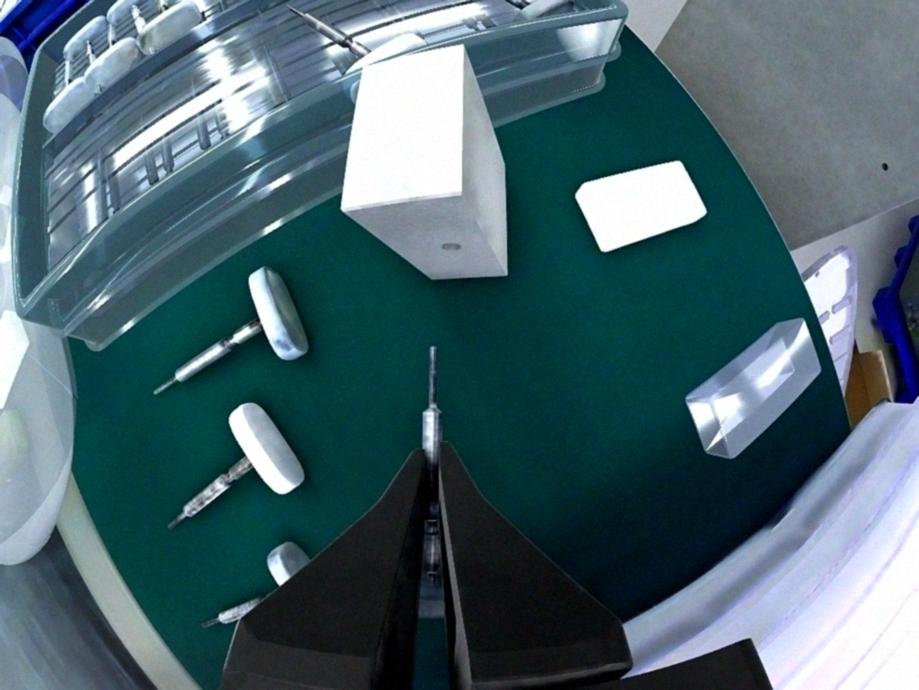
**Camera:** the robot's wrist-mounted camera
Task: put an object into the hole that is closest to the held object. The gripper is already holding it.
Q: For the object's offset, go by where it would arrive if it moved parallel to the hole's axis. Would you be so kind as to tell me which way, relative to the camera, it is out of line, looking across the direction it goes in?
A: Away from the camera

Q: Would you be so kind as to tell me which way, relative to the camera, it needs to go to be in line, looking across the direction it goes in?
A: Toward the camera

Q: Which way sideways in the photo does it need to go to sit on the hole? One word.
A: right

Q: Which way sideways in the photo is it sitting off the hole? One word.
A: left
